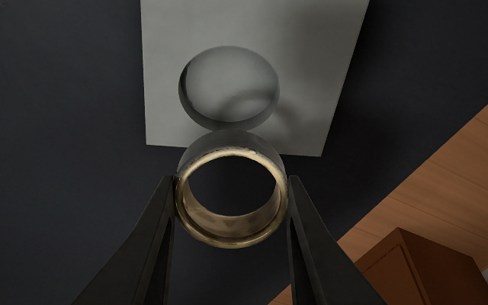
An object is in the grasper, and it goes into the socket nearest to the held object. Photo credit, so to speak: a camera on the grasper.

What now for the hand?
Swing the object's tail end 16.1 degrees to the far side, pivoting on its leading end. Move the object 18 mm to the near side. Then guide it straight in.
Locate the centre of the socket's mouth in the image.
(229, 92)
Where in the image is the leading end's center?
(231, 179)
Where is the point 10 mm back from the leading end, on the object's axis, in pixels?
(231, 191)
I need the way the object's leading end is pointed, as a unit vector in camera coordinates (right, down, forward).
[-0.02, -0.39, 0.92]
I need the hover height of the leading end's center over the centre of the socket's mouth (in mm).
40
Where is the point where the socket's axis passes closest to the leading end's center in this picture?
(230, 146)
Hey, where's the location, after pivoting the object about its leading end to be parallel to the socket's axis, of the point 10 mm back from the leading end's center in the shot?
(232, 196)
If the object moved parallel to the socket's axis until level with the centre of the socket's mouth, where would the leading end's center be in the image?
(230, 123)
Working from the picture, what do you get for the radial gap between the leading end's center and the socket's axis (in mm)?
18
